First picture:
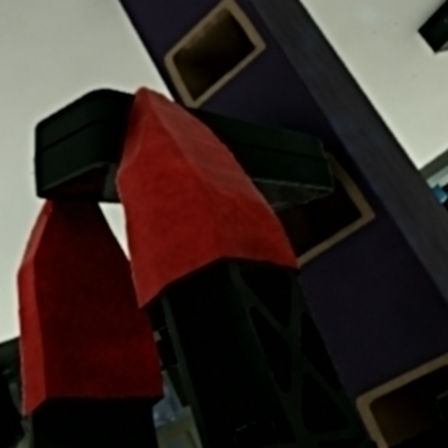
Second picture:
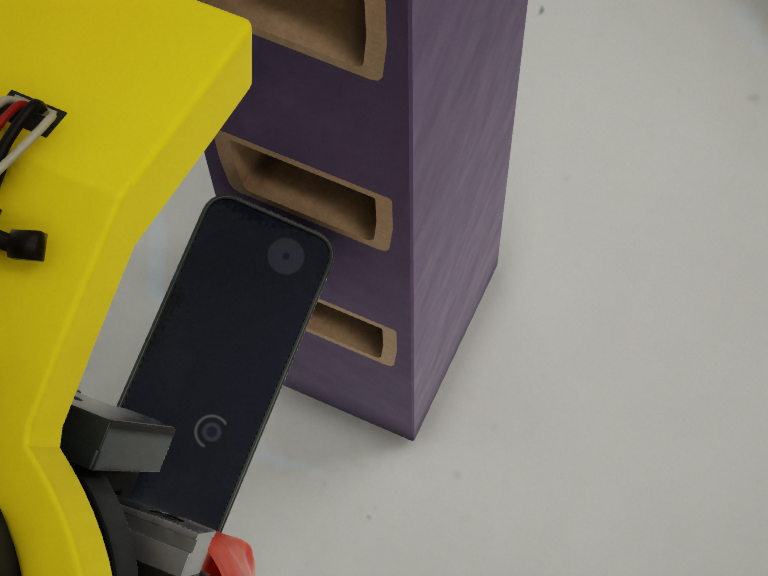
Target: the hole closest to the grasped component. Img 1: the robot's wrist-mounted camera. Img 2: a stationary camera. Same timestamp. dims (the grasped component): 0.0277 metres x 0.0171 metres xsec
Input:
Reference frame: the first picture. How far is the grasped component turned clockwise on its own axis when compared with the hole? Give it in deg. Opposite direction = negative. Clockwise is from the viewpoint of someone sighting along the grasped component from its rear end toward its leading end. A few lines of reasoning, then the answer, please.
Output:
Across its leading end, its midline runs from (291, 151) to (303, 202)
Matched to the hole, that would run from (286, 154) to (309, 199)
So it's rolled about 16° clockwise
Answer: 16

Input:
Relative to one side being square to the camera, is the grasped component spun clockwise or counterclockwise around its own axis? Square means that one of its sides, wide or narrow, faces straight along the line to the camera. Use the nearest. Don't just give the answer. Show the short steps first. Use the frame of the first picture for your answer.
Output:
Across its leading end, its midline runs from (291, 151) to (303, 202)
Square to the camera, that would run from (300, 150) to (293, 203)
So it's rolled about 24° counterclockwise
Answer: counterclockwise

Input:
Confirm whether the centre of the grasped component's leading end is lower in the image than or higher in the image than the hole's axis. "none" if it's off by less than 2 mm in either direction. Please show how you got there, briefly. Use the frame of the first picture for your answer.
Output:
Leading end at (297, 176), hole at (305, 213)
Gap along the axis ≈ 4.2 mm
Pushed straight in, it lands at (303, 176)
Its miss has a component of 37.0 px up in the image
Scale that way ≈ 3.2 px/mm
Offset = 37.0 / 3.2 = 11.6 mm
Answer: higher

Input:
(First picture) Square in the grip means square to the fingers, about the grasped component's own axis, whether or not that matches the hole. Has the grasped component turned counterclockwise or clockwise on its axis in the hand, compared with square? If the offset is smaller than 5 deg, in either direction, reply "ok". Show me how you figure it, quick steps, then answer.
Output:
Across its leading end, its midline runs from (291, 151) to (303, 202)
Square in the fingers, that would run from (285, 154) to (309, 199)
So it's rolled about 17° clockwise
Answer: clockwise

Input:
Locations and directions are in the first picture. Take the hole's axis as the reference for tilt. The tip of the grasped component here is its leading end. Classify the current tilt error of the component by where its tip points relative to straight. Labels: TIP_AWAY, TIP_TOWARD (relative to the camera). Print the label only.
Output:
TIP_TOWARD

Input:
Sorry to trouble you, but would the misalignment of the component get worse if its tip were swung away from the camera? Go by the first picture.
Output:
No
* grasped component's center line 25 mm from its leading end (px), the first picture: (248, 169)
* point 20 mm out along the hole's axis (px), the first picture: (275, 218)
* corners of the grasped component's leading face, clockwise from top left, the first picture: (261, 163), (324, 138), (337, 191), (271, 212)
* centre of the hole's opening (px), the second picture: (305, 192)
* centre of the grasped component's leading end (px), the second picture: (273, 222)
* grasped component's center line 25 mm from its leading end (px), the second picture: (225, 335)
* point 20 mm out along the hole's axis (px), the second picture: (259, 277)
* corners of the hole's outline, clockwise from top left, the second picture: (229, 139), (375, 198), (377, 244), (240, 188)
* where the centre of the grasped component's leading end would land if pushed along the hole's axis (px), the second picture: (282, 205)
